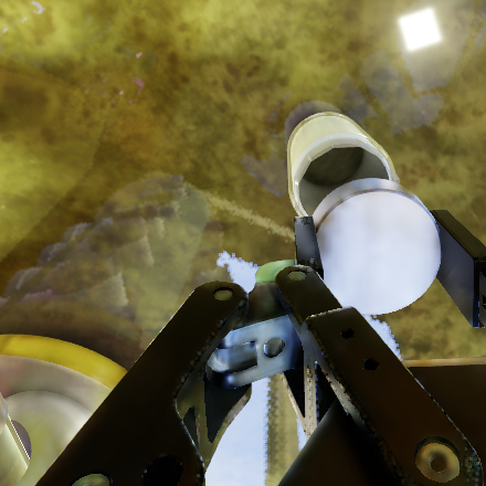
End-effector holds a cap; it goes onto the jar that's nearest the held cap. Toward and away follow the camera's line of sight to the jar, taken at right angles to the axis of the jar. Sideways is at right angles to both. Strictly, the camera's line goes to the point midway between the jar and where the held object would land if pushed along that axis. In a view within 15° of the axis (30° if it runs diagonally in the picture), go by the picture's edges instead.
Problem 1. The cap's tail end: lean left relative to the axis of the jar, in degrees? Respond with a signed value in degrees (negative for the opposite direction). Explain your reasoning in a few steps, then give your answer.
Leading end at [369, 237]
10 mm back along its center line: [375, 249]
If it were straight, that would be at [375, 249]
The difference has a component of 0.2 px left
At about 2.97 px/mm, that's 0.2 / 2.97 = 0.1 mm
Its tail end leans asin(0.1 / 10) = 1° that way, so its leading end points right
=> 1
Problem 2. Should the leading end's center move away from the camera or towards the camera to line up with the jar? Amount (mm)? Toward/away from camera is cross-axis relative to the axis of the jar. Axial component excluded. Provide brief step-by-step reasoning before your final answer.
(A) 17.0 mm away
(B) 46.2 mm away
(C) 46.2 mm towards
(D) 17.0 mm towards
Leading end at [369, 237], jar at [347, 195]
Gap along the axis ≈ 2.5 mm
Pushed straight on, it lands at [368, 235]
Its miss has a component of 45.1 px away from the camera
Scale that way ≈ 2.66 px/mm
Offset = 45.1 / 2.66 = 17.0 mm
=> D
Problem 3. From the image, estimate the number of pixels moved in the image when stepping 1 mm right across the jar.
2.8
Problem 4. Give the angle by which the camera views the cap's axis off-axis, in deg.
25
